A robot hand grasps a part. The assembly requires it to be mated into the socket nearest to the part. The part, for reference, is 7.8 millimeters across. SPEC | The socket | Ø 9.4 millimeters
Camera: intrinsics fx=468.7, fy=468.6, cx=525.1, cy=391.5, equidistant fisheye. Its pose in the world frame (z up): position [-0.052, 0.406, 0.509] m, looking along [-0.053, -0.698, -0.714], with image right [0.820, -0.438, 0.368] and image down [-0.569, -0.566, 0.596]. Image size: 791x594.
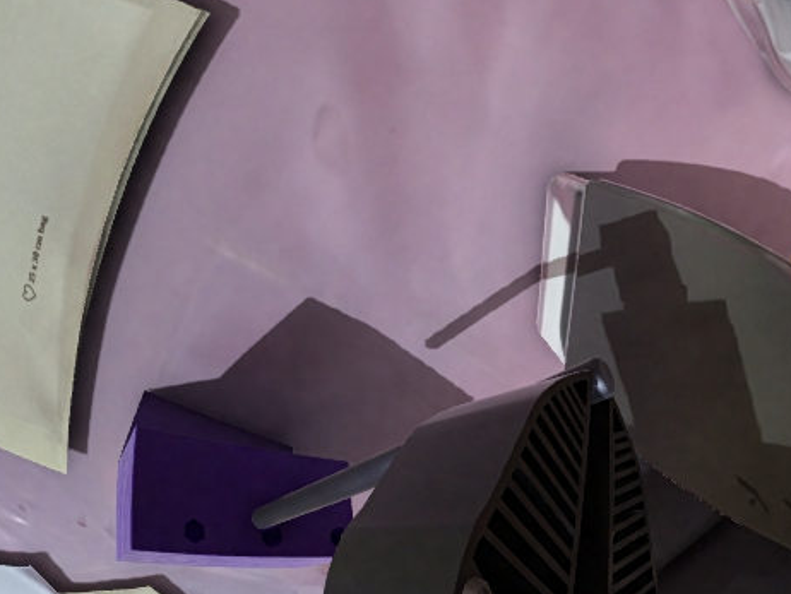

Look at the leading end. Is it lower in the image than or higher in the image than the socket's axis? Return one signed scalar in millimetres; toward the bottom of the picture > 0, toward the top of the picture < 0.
-7.8

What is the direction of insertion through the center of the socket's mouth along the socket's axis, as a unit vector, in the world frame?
[-0.88, -0.19, -0.43]

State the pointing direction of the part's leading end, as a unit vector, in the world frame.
[-0.89, -0.18, -0.42]

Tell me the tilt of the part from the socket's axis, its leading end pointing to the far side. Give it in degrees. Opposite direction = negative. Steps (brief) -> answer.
If it were straight, the part would be seen about 25° from end-on
It's seen about 26° from end-on
Its rear end leans 26 - 25 = 1° to the far side, so its leading end points to the near side
So: -1

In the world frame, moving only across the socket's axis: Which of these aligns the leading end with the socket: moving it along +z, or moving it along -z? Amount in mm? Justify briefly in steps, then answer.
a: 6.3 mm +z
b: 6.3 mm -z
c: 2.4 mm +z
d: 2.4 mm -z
Move toward the bottom of the picture ≈ 7.8 mm, along [-0.22, -0.64, 0.74]
Move to the far side ≈ 6.5 mm, along [0.41, -0.75, -0.52]
z: 7.8 × 0.74 + 6.5 × -0.52 = 2.4 mm
So: c

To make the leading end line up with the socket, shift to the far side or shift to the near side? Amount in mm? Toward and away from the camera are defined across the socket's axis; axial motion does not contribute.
Far side, 6.5 mm
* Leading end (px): x=260, y=518
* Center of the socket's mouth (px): x=272, y=535
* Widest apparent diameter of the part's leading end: 21 px
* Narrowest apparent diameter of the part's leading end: 18 px
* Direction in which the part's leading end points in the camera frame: [-0.81, 0.36, 0.47]
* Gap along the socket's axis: 8.9 mm
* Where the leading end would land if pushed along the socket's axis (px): x=251, y=522
